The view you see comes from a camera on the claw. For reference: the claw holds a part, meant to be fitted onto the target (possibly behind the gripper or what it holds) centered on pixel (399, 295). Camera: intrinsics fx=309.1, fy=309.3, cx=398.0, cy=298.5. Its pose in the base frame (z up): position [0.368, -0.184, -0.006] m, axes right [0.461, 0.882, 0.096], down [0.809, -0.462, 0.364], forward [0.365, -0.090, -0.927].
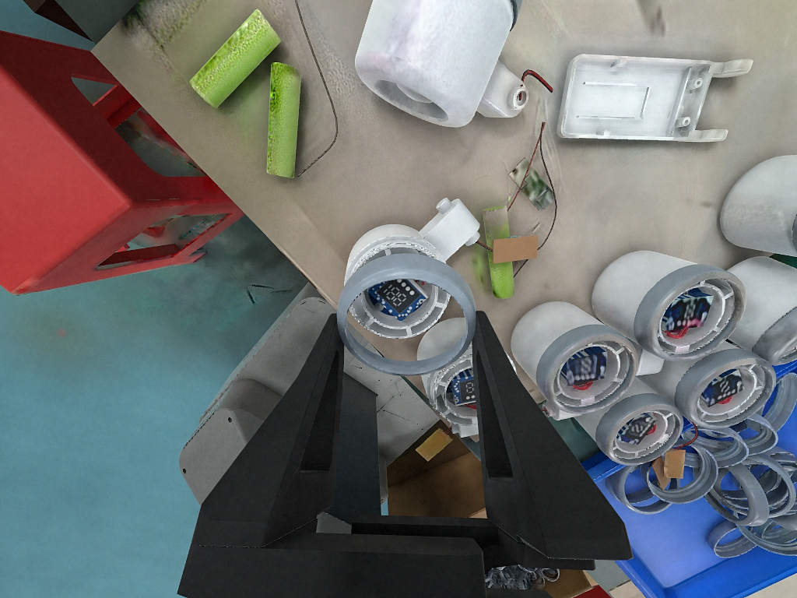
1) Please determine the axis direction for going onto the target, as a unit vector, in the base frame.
[0.00, 0.00, -1.00]

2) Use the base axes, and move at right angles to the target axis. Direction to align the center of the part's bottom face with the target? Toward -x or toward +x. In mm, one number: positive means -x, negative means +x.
1

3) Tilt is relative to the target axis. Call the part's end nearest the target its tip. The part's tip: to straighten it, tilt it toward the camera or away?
Away, by 10°.

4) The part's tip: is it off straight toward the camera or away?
Toward, by 10°.

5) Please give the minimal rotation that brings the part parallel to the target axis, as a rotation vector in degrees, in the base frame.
[-13, -7, 0]

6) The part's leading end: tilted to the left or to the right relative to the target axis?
Right

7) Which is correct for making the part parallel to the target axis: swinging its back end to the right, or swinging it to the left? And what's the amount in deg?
Right, 11°
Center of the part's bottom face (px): (406, 314)
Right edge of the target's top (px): (448, 280)
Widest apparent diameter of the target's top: 101 px
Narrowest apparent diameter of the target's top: 94 px
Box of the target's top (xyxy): [349, 244, 449, 339]
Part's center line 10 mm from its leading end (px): (405, 329)
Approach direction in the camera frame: [-0.10, -0.36, 0.93]
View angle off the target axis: 21°
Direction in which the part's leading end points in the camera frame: [0.05, -0.56, 0.83]
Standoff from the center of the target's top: 23 mm
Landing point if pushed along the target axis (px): (400, 296)
